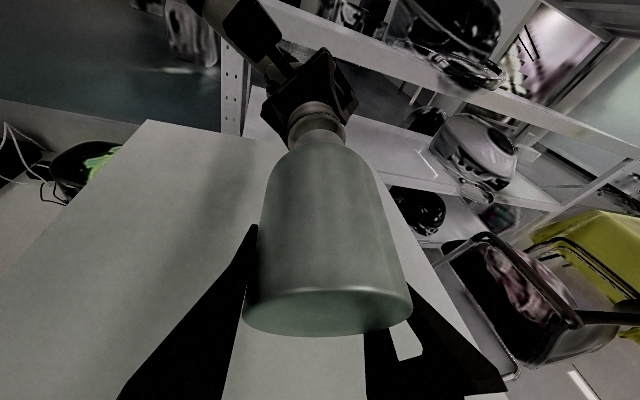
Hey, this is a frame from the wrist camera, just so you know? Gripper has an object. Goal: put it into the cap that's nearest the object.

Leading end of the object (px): (319, 152)
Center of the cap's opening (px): (317, 142)
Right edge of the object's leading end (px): (344, 148)
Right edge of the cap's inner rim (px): (343, 136)
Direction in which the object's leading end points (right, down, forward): [-0.03, -0.74, 0.68]
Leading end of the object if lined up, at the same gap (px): (319, 152)
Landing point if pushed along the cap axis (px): (317, 142)
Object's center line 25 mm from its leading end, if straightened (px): (323, 170)
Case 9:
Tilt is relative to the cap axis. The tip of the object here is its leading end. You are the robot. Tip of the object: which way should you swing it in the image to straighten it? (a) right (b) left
b
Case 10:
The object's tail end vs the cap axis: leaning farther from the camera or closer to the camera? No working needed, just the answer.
Farther
